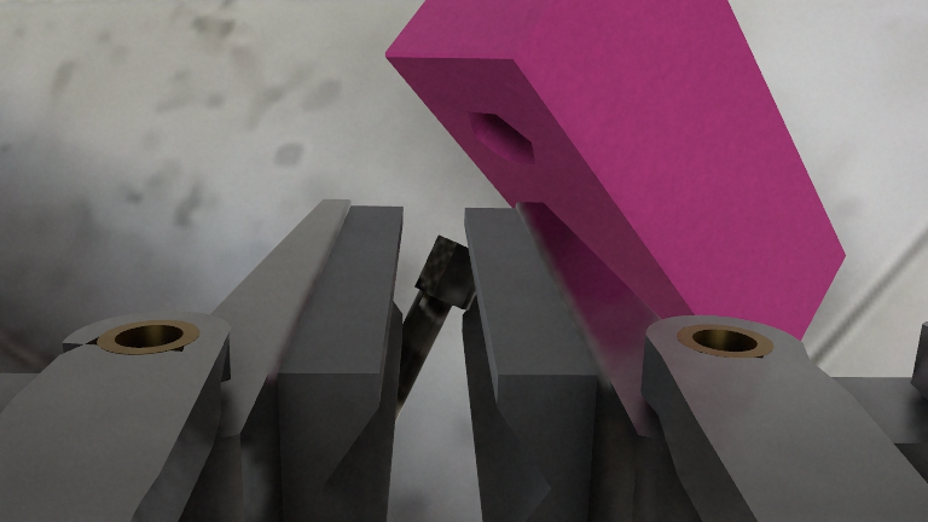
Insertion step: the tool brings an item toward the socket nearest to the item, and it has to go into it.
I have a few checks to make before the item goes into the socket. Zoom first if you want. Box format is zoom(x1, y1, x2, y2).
zoom(190, 52, 660, 522)
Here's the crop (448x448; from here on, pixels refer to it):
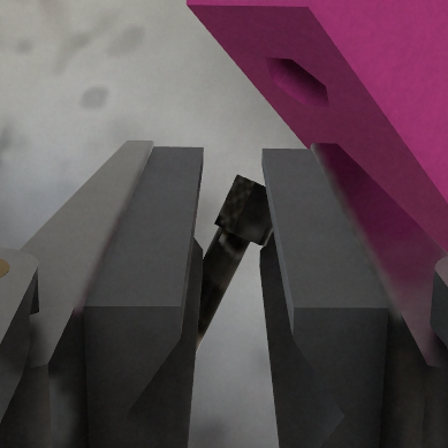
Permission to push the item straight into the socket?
No. Swing the item's rear end 9° left and 14° closer to the camera, pivoting on its leading end. Move the item 4.7 mm left and 2.6 mm closer to the camera. Then push it straight in.
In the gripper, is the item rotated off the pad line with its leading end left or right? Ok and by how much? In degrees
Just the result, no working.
Right, 25°
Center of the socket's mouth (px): (297, 82)
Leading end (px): (263, 185)
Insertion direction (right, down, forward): [0.54, -0.80, 0.26]
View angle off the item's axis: 88°
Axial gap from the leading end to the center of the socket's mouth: 16.3 mm
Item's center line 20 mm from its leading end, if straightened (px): (190, 292)
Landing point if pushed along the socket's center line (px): (318, 104)
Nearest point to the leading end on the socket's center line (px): (240, 164)
